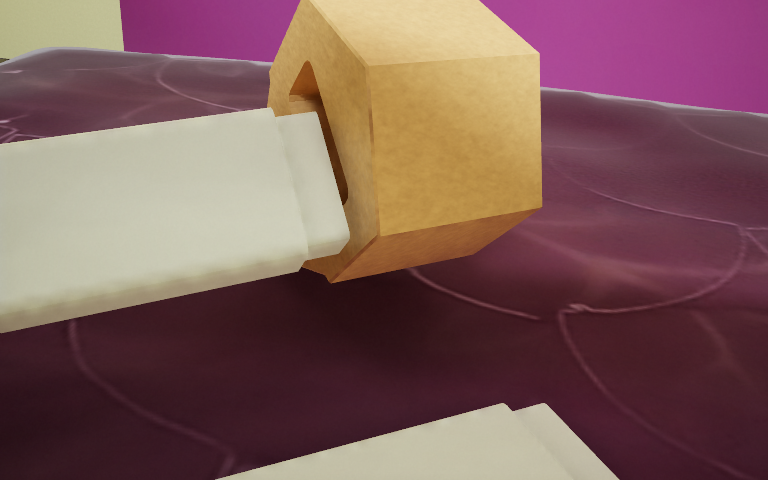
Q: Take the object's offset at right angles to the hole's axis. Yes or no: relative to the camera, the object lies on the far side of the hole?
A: No

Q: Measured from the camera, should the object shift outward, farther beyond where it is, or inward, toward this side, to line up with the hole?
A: Outward

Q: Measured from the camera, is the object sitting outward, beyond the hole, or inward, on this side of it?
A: Inward

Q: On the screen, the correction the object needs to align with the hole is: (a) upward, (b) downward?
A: (a) upward

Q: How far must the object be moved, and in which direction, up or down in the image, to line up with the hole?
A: 10.5 mm up

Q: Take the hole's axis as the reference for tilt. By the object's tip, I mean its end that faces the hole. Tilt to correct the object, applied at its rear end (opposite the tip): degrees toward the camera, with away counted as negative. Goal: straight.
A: 6°

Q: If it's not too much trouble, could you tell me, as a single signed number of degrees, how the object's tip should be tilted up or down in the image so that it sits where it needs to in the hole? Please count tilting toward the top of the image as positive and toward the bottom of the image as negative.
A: -2°

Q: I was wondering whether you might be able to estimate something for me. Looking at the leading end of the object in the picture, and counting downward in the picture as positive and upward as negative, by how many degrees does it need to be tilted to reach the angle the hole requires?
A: +2°
